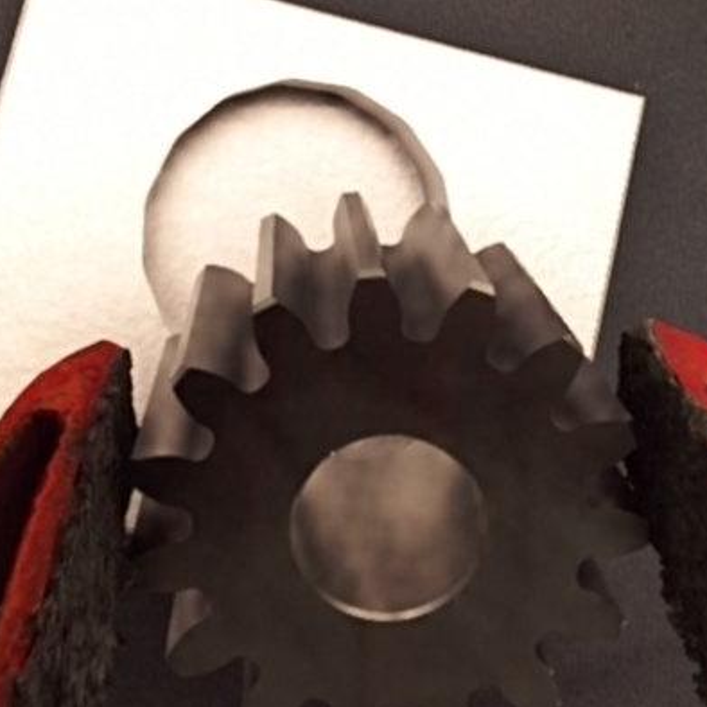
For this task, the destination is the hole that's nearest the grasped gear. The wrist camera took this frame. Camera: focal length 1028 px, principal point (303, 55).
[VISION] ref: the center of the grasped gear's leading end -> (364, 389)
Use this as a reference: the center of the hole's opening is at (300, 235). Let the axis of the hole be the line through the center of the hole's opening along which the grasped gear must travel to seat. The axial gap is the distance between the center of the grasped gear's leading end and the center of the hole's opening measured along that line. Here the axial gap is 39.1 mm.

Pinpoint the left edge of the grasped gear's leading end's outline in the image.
(159, 385)

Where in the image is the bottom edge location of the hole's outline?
(300, 398)

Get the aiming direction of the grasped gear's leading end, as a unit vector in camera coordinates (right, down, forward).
[-0.02, -0.12, 0.99]

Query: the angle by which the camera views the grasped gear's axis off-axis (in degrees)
25°

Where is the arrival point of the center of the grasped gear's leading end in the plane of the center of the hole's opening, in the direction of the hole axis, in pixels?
(312, 328)

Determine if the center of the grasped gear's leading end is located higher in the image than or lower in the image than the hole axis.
lower

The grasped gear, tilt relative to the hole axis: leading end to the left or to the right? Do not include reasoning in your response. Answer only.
right

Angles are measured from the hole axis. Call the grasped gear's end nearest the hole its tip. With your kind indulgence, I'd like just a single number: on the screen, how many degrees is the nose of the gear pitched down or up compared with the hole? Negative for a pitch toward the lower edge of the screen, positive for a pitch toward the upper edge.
+13°

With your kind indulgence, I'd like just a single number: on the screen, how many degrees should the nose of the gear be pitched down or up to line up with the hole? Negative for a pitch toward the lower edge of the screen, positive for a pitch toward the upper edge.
-13°
